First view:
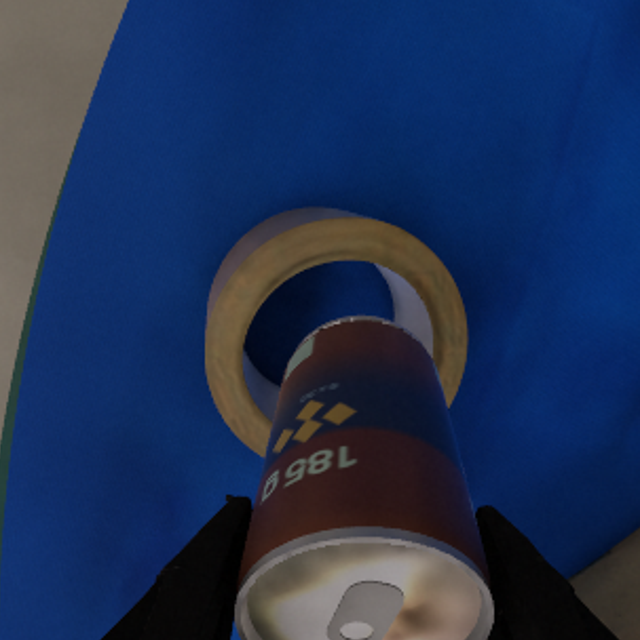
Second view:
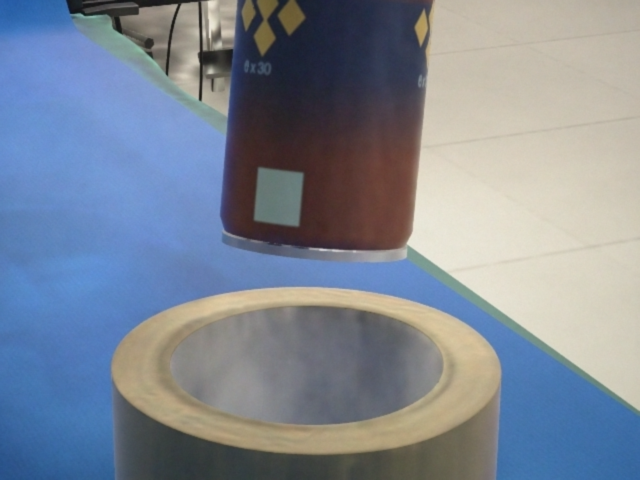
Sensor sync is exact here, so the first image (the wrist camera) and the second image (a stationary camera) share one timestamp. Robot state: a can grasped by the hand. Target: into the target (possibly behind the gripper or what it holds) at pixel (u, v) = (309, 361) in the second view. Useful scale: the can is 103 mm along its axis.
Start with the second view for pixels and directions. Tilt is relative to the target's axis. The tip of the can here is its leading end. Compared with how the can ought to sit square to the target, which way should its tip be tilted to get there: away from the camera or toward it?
Away from the camera
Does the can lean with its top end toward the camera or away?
away
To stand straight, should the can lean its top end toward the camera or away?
toward
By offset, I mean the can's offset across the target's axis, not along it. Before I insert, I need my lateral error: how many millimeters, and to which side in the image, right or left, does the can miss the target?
0.7 mm, right
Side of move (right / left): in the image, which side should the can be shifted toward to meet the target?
Left
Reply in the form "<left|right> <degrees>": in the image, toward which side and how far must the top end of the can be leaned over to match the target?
left 4
